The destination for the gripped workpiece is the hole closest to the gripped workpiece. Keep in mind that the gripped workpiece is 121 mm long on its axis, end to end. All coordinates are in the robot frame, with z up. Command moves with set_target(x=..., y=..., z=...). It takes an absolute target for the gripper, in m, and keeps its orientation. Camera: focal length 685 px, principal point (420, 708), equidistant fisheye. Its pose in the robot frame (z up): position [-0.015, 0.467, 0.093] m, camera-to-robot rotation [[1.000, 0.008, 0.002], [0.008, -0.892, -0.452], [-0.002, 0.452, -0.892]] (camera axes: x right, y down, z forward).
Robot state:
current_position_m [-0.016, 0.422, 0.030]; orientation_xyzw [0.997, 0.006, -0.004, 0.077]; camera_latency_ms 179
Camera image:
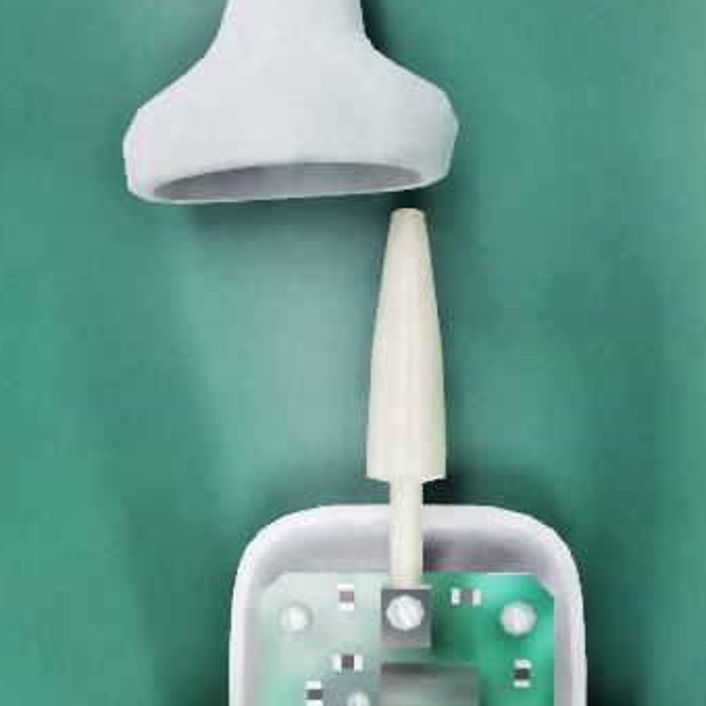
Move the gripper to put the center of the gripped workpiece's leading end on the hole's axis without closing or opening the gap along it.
set_target(x=-0.026, y=0.422, z=0.037)
